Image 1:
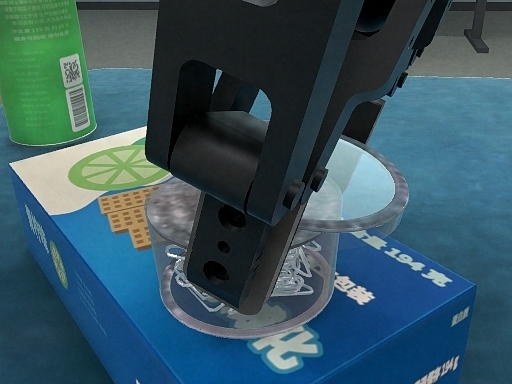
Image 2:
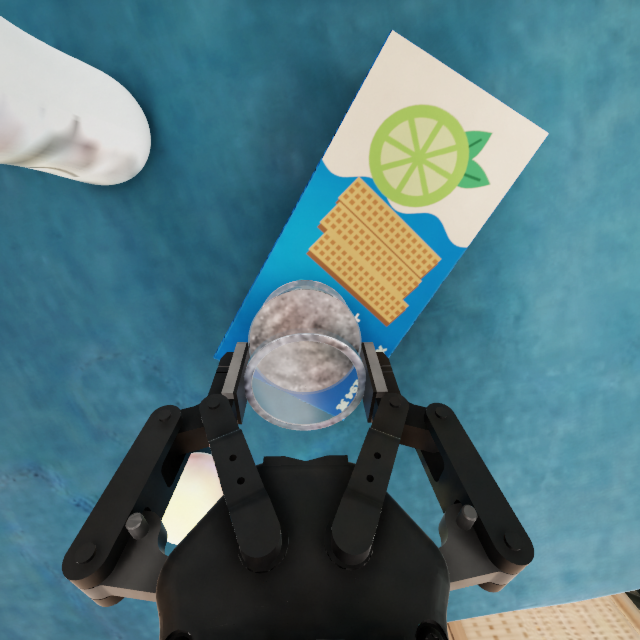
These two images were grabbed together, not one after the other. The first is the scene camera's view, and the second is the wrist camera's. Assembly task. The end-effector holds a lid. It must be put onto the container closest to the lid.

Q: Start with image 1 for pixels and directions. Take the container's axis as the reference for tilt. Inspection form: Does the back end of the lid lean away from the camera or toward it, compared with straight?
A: The back end leans 3.3° toward the camera.
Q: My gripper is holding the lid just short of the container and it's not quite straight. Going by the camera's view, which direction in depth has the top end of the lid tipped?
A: Toward the camera
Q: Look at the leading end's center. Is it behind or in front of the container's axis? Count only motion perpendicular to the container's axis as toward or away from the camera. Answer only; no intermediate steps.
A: In front
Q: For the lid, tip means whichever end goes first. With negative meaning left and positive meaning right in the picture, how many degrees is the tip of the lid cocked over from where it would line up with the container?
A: -10.1°
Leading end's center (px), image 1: [295, 184]
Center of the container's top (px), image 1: [244, 200]
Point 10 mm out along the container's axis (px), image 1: [242, 169]
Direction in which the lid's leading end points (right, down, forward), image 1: [-0.15, 0.85, 0.50]
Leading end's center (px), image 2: [305, 378]
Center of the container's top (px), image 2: [305, 343]
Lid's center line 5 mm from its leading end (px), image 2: [305, 385]
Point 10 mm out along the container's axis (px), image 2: [305, 351]
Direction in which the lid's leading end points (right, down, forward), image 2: [-0.06, -0.48, 0.88]
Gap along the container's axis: 8 mm
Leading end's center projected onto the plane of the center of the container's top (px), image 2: [305, 371]
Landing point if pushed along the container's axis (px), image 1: [295, 209]
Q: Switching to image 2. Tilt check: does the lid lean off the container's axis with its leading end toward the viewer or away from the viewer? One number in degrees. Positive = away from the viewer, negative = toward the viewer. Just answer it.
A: -10.6
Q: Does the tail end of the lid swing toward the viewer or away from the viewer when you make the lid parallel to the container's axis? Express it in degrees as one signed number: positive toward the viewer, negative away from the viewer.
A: +10.6
